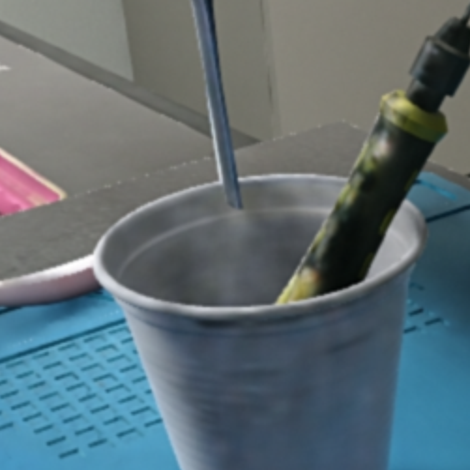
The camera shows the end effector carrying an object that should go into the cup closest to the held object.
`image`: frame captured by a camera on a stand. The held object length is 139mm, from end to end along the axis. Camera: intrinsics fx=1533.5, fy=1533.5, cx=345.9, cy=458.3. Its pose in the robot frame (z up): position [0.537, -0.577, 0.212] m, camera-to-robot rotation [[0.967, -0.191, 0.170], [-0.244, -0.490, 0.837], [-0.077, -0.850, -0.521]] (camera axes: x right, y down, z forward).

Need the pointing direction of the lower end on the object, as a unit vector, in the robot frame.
[0.02, -0.07, -1.00]
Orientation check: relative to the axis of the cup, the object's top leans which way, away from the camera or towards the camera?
away
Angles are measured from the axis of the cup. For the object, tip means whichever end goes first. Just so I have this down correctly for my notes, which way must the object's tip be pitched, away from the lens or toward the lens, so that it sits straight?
Away
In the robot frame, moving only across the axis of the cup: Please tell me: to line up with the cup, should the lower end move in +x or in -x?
+x
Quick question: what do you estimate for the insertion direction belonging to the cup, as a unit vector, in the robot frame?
[0.00, 0.00, -1.00]
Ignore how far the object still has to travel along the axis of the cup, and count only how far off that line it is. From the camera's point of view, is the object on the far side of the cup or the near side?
The near side
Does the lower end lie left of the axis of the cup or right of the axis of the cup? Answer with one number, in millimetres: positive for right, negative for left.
-4.8
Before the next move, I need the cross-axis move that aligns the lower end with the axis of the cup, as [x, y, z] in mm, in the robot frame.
[6.5, 10.9, 0.0]
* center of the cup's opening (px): [260, 236]
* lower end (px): [232, 204]
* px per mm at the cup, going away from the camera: 1.9
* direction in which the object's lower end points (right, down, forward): [0.11, 0.88, 0.47]
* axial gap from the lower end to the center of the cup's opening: 12.2 mm
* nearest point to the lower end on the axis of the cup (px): [254, 180]
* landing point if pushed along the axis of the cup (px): [239, 261]
